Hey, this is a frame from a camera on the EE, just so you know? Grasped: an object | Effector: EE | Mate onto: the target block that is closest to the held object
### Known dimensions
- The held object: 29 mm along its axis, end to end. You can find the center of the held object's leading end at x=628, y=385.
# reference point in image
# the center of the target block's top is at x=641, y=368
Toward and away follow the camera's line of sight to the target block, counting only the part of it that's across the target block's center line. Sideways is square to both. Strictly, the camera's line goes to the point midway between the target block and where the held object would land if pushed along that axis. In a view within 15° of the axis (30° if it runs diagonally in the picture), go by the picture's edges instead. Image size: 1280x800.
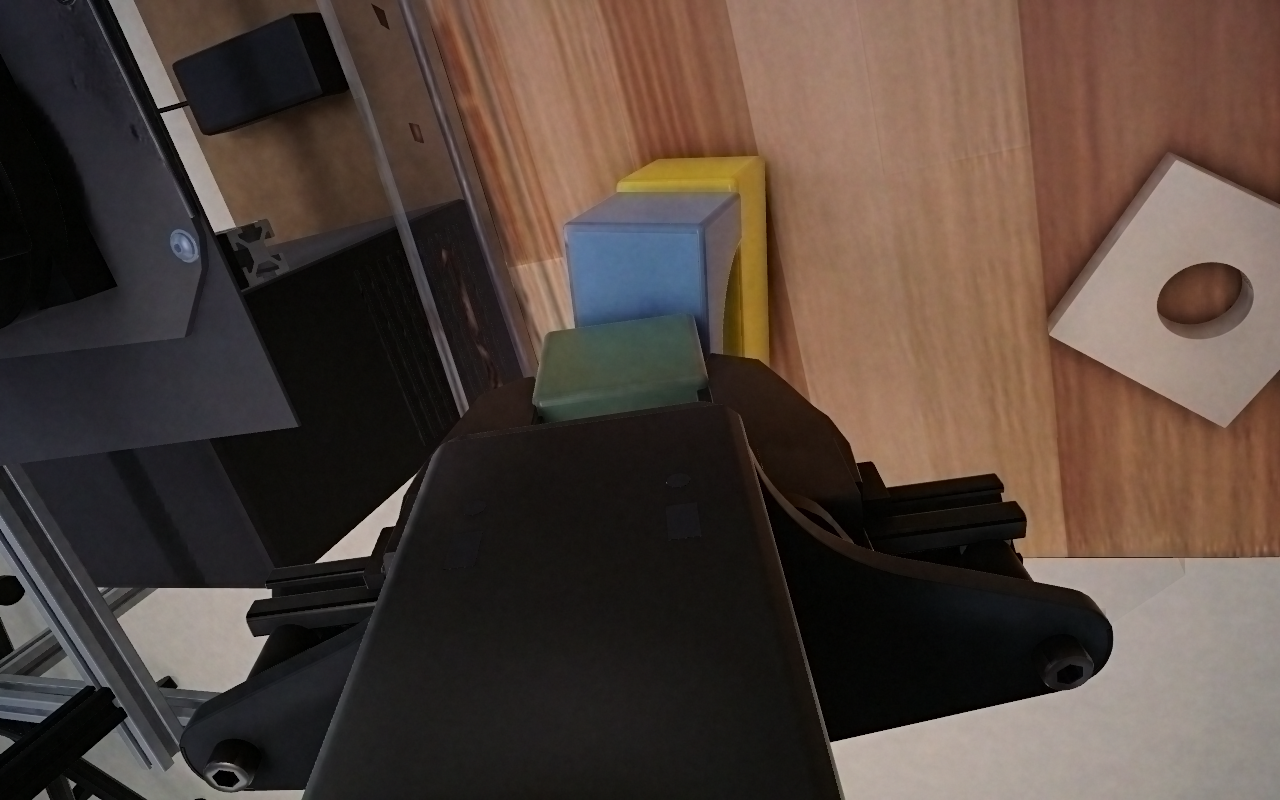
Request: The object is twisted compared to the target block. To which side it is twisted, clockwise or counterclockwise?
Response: Counterclockwise
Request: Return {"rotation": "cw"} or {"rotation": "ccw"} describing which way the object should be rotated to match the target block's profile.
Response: {"rotation": "cw"}
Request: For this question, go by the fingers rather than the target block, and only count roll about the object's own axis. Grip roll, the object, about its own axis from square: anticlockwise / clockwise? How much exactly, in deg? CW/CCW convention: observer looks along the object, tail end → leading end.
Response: clockwise, 1 deg
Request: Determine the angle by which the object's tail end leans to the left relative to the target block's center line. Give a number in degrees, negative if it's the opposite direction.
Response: -18
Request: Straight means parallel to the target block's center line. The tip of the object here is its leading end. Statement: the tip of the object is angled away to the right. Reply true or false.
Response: false
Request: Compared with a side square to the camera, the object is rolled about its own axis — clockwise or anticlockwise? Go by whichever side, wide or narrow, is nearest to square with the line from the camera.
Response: anticlockwise
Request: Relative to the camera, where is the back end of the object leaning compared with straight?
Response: Toward the camera
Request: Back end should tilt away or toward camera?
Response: away
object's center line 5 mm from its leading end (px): x=628, y=396
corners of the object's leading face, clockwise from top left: x=543, y=329, x=693, y=309, x=707, y=436, x=569, y=454
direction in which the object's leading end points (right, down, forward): [-0.03, -0.46, 0.89]
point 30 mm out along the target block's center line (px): x=582, y=437
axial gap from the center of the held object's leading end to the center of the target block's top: 7.4 mm
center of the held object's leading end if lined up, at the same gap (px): x=628, y=383
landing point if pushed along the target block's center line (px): x=641, y=370
